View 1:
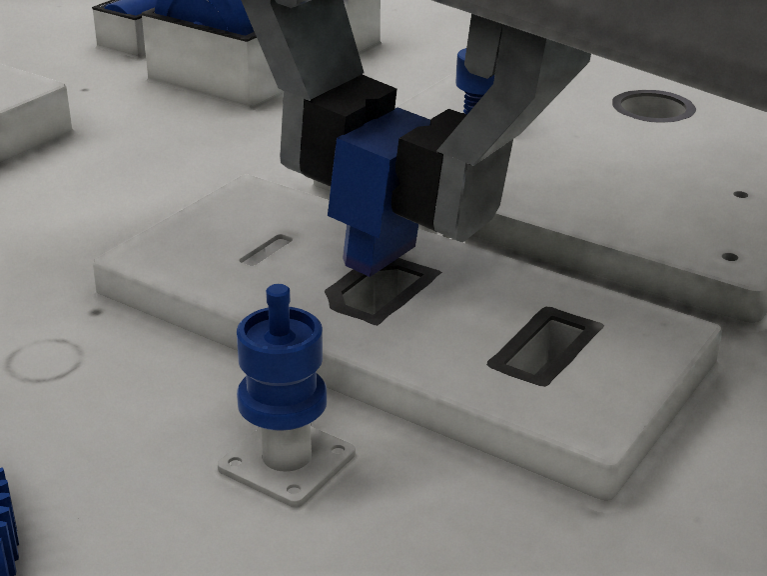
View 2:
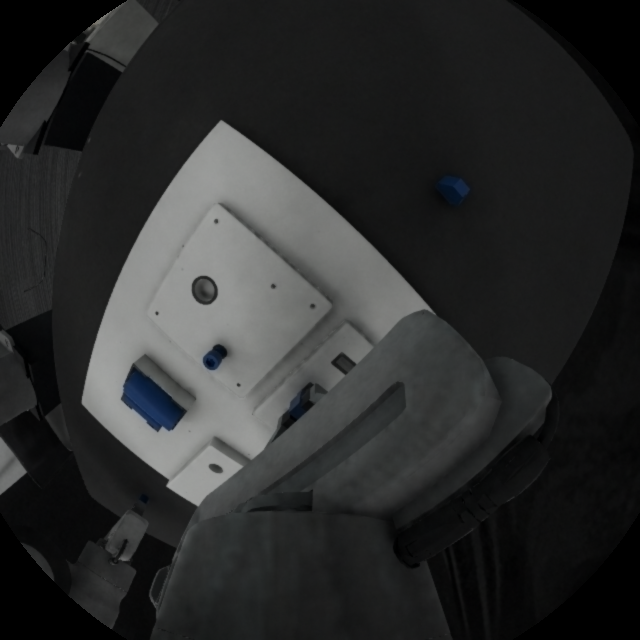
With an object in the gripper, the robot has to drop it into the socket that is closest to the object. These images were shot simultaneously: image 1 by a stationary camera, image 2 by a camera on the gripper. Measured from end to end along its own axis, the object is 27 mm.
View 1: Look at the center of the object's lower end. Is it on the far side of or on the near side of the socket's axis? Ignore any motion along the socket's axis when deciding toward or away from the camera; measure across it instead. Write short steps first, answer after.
View 1: leading end at x=376, y=254, socket at x=378, y=286
View 2: leading end at x=307, y=398, socket at x=315, y=396
Let g be the gap along the axis, d the offset away from view 1's camera, and s the offset to the right in view 1
s ≈ -0.3 mm
In view 1 it looks 6.5 mm out along the axis: 0.85 g + 0.52 d = 6.5
In view 2 it looks -6.2 mm across the axis (right is positive): -1.0 d + 0.1 s = -6.2
Solving: g = 3.9 mm, d = 6.2 mm
Final answer: Far side
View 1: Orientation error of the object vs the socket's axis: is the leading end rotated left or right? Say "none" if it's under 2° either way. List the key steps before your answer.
Leading end at x=376, y=254
20 mm back along its center line: x=389, y=164
If it were straight, that would be at x=377, y=163
The difference has a component of 11.9 px right
At about 5.21 px/mm, that's 11.9 / 5.21 = 2.3 mm
Its rear end leans asin(2.3 / 20) = 7° that way, so its leading end points left
Final answer: Left
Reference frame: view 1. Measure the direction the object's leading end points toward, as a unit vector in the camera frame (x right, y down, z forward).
[-0.12, 0.85, 0.52]
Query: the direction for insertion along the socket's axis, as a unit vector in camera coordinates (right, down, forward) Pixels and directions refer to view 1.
[-0.01, 0.85, 0.52]
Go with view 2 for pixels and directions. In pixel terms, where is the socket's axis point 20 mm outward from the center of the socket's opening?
x=314, y=411
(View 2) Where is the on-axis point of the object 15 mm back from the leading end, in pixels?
x=306, y=408
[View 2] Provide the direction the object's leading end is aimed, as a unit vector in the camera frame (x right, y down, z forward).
[0.00, -0.21, 0.98]
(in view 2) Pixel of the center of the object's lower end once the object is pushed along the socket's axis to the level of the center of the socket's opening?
x=307, y=395
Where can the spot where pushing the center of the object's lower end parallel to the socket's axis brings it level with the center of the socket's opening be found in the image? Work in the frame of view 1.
x=376, y=270
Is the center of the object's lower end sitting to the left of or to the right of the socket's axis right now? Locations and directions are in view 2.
Left
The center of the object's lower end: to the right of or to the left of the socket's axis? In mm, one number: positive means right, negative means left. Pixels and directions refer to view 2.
-6.2
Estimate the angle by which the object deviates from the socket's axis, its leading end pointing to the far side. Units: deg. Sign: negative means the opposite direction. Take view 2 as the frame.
7
